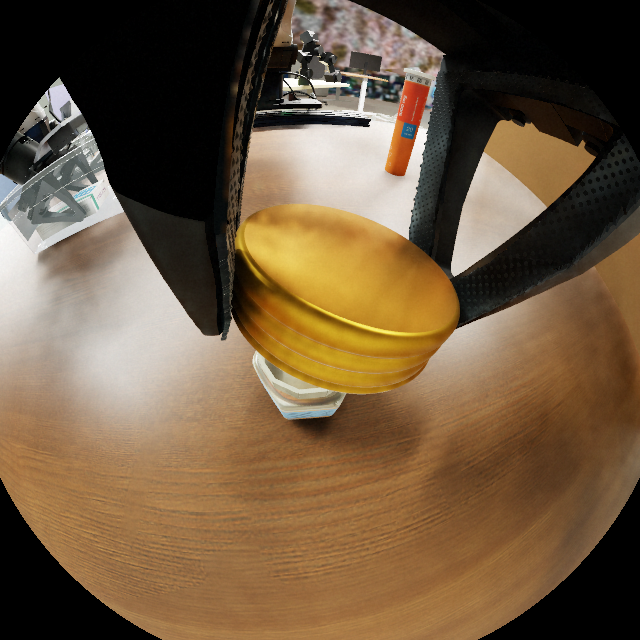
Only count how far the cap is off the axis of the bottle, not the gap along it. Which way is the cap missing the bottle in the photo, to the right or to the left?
It's missing it to the right.

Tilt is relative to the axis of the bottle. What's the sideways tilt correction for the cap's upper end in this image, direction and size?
Left, 10°

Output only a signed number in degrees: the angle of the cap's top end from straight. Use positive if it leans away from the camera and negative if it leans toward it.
16

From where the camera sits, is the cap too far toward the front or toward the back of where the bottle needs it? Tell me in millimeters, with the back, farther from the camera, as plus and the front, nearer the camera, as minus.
-7.4 mm

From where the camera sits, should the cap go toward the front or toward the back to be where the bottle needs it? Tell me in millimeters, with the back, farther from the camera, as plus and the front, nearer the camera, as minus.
+7.4 mm

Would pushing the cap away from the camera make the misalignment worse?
No
